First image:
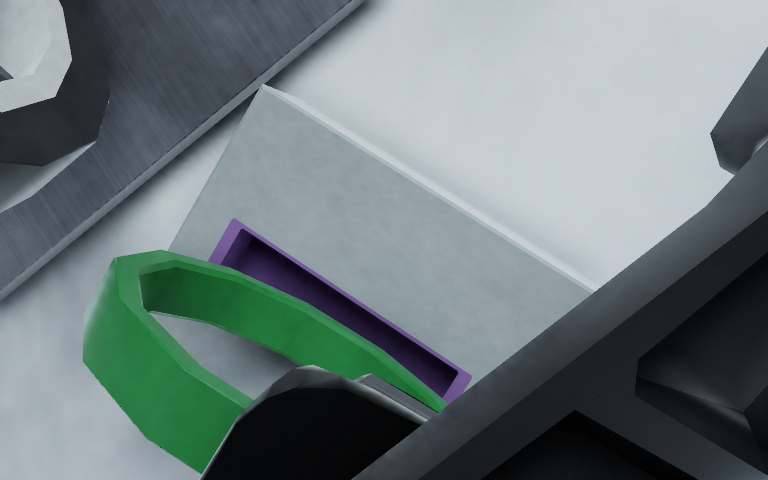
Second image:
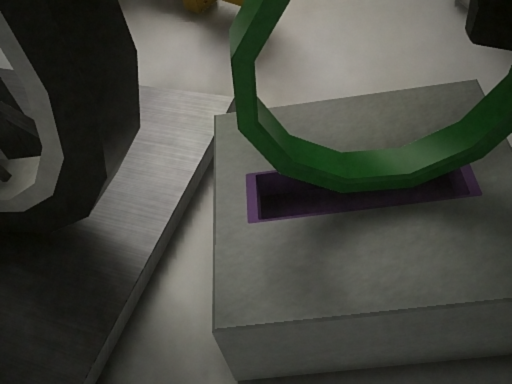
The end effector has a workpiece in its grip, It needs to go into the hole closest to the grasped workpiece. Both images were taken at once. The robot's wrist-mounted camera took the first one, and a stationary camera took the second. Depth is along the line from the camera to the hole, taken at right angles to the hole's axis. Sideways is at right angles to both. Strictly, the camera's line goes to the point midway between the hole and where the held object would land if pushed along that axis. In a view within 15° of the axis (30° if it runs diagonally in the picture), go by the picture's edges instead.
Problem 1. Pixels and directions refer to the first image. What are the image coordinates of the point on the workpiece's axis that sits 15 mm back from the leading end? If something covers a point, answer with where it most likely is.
[316, 361]

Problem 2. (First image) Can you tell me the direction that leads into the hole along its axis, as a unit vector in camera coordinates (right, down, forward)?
[0.23, -0.02, 0.97]

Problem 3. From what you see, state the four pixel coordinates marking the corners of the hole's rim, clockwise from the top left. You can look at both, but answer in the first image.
[241, 227], [459, 372], [417, 436], [205, 290]

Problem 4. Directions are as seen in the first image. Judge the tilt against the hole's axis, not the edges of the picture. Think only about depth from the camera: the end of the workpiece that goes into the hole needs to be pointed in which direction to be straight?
Toward the camera

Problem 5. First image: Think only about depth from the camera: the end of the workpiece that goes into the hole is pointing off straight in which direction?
Away from the camera

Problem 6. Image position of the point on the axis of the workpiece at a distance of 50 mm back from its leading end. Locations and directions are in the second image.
[401, 15]

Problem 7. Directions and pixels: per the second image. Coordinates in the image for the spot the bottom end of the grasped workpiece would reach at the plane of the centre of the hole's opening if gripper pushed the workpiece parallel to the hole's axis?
[371, 186]

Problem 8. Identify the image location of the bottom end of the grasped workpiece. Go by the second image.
[372, 174]

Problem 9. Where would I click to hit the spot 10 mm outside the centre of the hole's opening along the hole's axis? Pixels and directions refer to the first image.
[314, 335]

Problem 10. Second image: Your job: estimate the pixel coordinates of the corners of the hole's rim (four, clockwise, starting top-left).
[255, 174], [452, 149], [470, 194], [258, 220]

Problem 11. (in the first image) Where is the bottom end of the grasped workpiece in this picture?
[331, 348]

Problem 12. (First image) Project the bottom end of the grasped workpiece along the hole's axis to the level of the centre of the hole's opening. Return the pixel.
[338, 345]

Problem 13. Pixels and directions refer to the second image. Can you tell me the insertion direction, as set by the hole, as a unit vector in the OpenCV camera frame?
[0.14, 0.63, 0.77]

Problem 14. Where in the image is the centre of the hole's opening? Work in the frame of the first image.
[327, 329]

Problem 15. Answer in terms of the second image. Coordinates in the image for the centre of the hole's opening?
[357, 184]

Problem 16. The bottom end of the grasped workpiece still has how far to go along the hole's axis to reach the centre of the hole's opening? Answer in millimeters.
5 mm

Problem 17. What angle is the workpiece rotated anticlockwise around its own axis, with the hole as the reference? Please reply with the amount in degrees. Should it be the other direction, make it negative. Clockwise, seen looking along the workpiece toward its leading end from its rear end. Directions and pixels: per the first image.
1

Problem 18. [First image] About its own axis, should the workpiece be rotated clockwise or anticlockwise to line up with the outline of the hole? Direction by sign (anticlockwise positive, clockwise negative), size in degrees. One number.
-1

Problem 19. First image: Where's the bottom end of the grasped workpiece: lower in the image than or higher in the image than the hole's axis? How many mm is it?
Lower, 4 mm

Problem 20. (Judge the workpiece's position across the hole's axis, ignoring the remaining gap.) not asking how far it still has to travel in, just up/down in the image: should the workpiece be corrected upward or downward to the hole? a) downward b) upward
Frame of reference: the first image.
b

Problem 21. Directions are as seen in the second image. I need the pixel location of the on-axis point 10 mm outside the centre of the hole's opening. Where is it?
[357, 161]

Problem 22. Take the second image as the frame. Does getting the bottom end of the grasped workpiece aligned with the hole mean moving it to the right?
No
